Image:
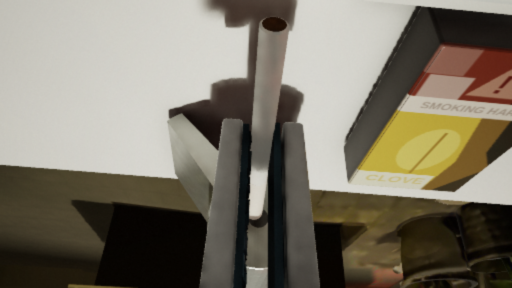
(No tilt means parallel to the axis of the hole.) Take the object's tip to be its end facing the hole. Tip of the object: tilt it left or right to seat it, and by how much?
Left by 4.6°
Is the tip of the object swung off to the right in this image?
Yes.
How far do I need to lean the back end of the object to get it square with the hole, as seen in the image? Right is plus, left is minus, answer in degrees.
4.6°
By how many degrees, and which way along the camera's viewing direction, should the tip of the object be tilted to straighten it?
4.2° away from the camera
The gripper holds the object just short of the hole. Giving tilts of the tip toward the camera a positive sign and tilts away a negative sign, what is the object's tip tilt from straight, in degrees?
+4.2°
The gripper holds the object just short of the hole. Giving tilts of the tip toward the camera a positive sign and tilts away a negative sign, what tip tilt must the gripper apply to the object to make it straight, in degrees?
-4.2°
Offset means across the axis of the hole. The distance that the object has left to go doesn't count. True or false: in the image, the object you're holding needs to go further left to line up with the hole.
False
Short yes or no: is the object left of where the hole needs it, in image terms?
Yes
